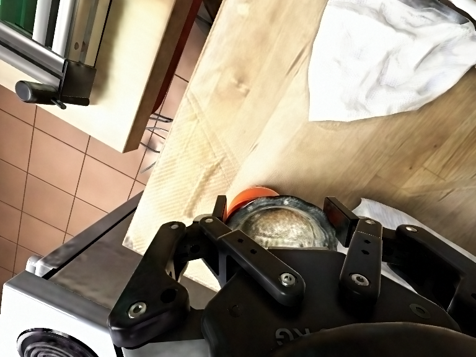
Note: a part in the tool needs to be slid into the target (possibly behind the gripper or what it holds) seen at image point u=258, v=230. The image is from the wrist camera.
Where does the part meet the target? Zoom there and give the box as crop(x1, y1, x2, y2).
crop(190, 130, 350, 290)
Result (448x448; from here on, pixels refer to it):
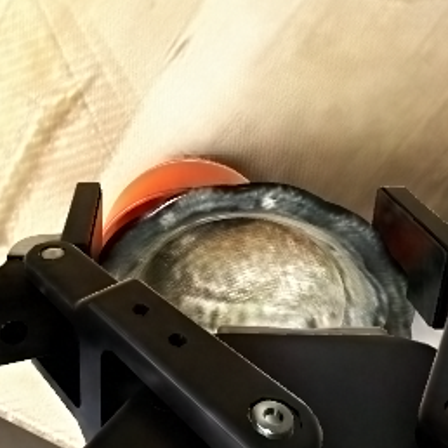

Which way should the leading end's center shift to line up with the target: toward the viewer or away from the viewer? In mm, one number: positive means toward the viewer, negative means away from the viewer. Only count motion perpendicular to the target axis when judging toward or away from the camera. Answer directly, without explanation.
-12.0

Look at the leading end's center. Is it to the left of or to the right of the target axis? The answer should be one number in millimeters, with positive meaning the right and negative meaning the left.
14.9

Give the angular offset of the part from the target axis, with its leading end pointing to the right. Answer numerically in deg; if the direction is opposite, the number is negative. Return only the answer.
0

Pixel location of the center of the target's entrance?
(190, 281)

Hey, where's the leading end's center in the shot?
(234, 277)

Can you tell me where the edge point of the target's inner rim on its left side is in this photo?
(94, 285)

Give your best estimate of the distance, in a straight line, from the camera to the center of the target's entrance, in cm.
20.3 cm

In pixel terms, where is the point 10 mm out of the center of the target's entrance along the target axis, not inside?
(190, 298)

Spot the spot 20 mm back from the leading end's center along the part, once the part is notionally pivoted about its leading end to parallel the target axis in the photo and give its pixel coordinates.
(239, 316)

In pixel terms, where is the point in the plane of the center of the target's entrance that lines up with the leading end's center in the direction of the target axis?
(230, 251)
